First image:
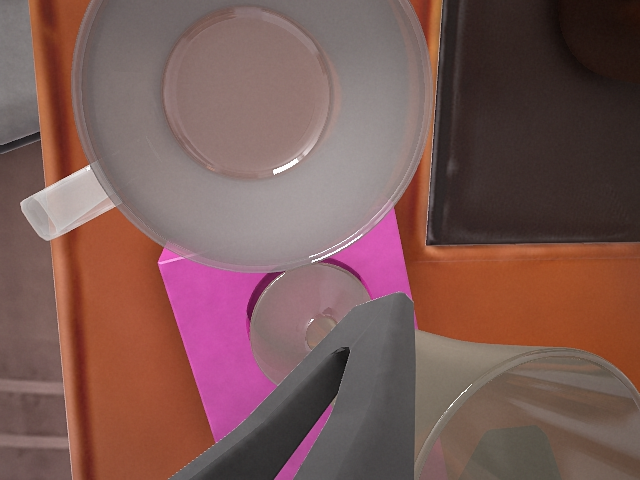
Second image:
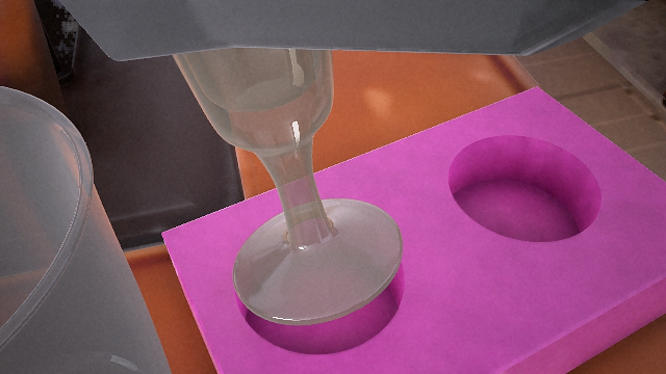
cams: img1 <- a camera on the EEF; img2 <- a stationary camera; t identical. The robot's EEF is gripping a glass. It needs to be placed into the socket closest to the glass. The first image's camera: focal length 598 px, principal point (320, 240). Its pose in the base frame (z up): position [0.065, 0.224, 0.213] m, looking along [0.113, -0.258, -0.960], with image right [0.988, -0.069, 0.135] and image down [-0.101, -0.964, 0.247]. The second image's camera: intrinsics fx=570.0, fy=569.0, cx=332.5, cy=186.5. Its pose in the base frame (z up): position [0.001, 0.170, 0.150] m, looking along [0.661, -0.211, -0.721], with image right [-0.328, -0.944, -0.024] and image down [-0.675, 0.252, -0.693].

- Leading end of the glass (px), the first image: (313, 327)
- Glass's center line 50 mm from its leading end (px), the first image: (385, 375)

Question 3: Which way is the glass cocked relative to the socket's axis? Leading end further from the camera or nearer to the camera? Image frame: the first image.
Further

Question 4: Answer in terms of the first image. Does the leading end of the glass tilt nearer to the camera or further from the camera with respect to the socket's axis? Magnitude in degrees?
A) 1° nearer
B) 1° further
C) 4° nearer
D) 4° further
D
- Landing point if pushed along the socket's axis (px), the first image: (310, 318)
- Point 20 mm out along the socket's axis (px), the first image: (319, 343)
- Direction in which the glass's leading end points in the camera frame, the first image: [-0.36, -0.09, 0.93]
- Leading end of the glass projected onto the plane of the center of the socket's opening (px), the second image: (319, 277)
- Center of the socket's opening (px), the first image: (311, 318)
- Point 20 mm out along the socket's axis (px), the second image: (315, 225)
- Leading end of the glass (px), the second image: (317, 258)
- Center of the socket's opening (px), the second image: (319, 276)

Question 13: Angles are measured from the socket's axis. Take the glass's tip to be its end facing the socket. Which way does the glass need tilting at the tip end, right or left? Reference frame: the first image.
Right
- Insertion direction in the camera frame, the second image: [0.02, 0.69, 0.72]

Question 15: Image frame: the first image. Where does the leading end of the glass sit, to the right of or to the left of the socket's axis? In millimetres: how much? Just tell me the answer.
Left, 0.3 mm
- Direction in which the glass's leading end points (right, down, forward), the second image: [0.22, 0.80, 0.56]
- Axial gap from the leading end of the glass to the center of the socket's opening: 8.1 mm
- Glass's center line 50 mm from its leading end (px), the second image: (256, 70)

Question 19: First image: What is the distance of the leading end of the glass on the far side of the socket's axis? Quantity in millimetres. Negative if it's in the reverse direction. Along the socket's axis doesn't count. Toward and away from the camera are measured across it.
-0.2
